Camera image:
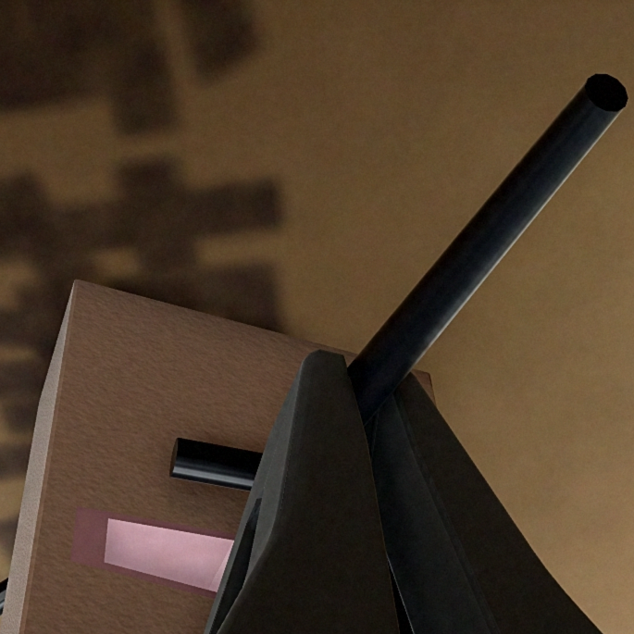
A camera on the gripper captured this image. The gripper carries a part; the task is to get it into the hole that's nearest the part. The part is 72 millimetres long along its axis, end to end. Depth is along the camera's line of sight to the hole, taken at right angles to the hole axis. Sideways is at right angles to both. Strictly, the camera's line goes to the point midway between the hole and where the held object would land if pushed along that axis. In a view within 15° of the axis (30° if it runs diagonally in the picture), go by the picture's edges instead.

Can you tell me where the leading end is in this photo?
(283, 484)
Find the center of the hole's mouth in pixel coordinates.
(233, 567)
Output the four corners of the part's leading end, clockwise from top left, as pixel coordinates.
(172, 447), (395, 488), (393, 521), (167, 481)
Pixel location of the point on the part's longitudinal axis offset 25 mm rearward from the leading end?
(350, 403)
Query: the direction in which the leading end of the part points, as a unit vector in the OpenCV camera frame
[-0.19, 0.33, 0.92]
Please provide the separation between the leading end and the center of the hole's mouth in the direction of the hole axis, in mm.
4.2
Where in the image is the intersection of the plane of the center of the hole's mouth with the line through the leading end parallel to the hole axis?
(271, 507)
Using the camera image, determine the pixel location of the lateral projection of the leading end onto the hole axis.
(245, 544)
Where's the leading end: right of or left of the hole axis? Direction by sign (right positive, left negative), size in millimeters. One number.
0.6
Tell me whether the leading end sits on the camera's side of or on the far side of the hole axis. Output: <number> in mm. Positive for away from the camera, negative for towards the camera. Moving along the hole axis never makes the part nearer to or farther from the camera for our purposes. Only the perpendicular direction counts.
12.1
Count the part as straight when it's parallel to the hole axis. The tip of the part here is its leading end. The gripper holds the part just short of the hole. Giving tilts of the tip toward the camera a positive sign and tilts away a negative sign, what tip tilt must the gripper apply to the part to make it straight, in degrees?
+24°
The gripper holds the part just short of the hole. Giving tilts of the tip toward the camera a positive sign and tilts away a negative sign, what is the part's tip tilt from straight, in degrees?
-24°
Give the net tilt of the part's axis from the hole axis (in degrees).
25
